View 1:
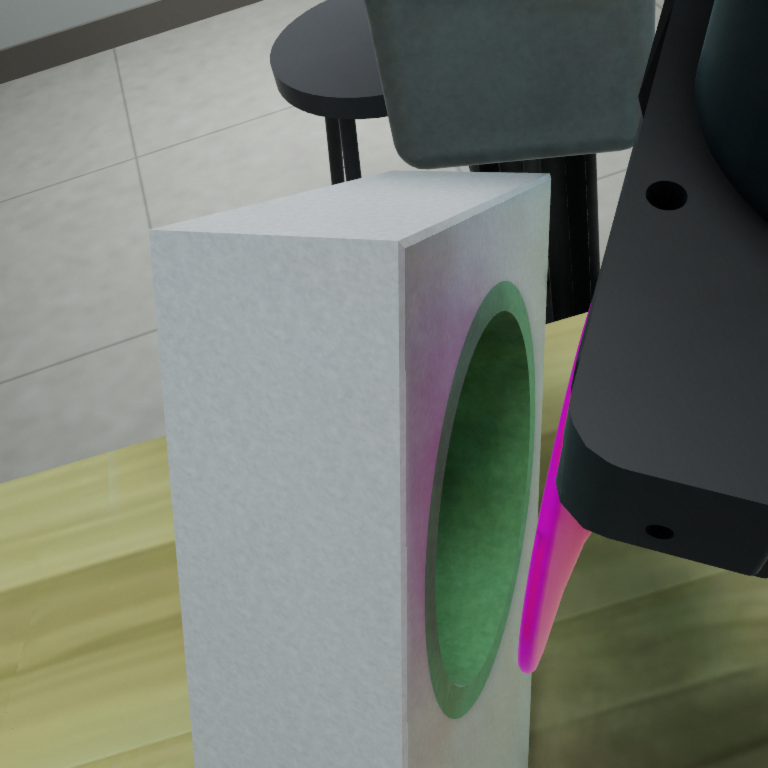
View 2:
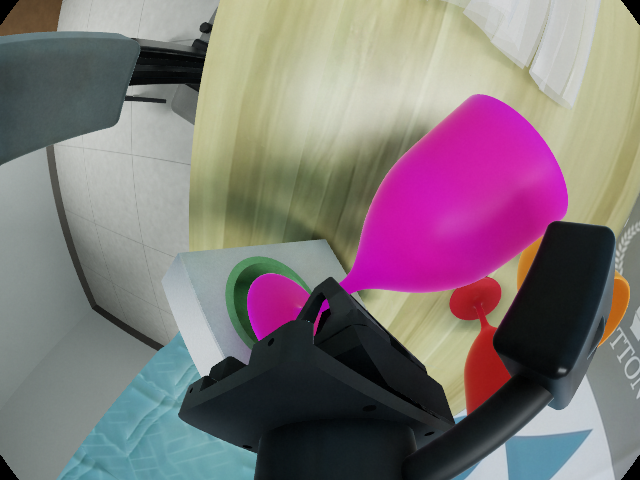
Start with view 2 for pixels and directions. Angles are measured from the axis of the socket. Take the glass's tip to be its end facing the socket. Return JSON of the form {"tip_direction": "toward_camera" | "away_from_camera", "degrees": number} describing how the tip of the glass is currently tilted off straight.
{"tip_direction": "toward_camera", "degrees": 7.0}
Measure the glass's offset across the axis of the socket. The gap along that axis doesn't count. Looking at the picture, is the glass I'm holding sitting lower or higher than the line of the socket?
lower
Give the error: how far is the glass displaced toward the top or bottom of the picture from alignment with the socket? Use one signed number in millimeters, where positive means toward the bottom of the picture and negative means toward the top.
+13.3 mm
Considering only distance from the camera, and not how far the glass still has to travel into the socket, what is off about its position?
It is too close to the camera
